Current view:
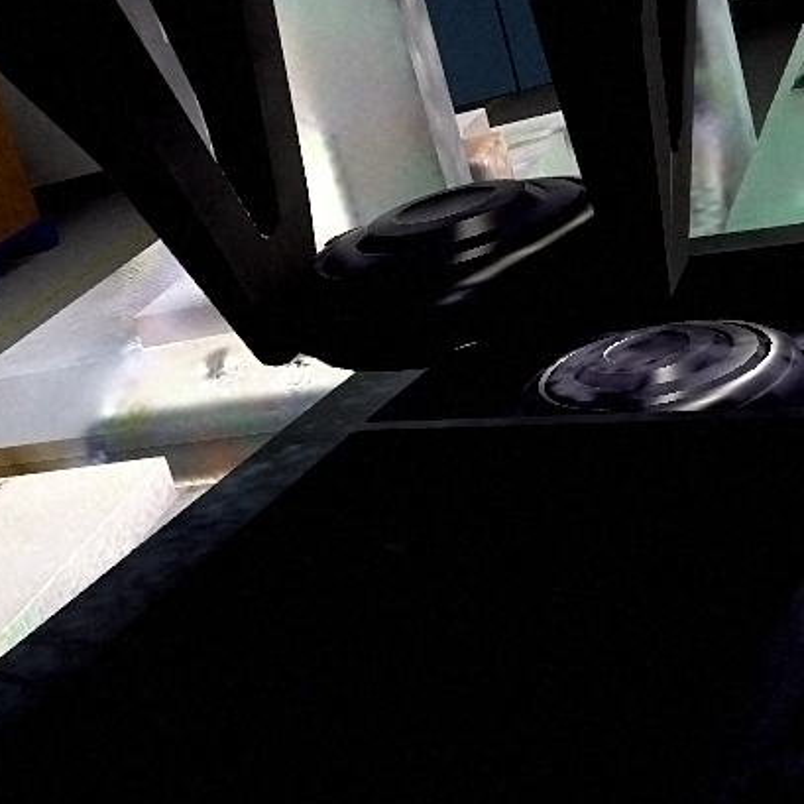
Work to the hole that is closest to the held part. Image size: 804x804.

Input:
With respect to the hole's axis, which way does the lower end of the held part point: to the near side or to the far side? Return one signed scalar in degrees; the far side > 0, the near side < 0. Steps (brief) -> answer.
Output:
Lower end at (472, 307)
10 mm back along its center line: (450, 227)
If it were straight, that would be at (450, 226)
The difference has a component of 0.2 px to the near side
At about 2.01 px/mm, that's 0.2 / 2.01 = 0.1 mm
Its back end leans asin(0.1 / 10) = 1° that way, so its lower end points to the far side
=> 1
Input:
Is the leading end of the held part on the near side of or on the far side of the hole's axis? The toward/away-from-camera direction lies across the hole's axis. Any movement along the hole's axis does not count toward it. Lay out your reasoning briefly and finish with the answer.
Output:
Lower end at (472, 307), hole at (479, 541)
Gap along the axis ≈ 21.5 mm
Pushed straight in, it lands at (517, 470)
Its miss has a component of 60.0 px to the far side
Scale that way ≈ 3.63 px/mm
Offset = 60.0 / 3.63 = 16.5 mm
=> far side
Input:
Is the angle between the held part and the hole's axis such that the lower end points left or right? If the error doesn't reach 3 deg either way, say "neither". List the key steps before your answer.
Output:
Lower end at (472, 307)
10 mm back along its center line: (450, 227)
If it were straight, that would be at (450, 226)
The difference has a component of 0.2 px left
At about 9.09 px/mm, that's 0.2 / 9.09 = 0.0 mm
Its back end leans asin(0.0 / 10) = 0° that way
=> neither
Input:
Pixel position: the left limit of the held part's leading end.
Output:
(306, 352)
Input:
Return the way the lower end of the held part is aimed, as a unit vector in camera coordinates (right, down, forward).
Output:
[0.33, 0.91, 0.26]
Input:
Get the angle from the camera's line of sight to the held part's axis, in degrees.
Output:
73 deg
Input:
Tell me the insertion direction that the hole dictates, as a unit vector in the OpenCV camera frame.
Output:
[0.33, 0.91, 0.25]
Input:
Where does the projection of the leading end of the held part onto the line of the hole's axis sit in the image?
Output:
(429, 364)
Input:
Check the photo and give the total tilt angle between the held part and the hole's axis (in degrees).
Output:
0 deg
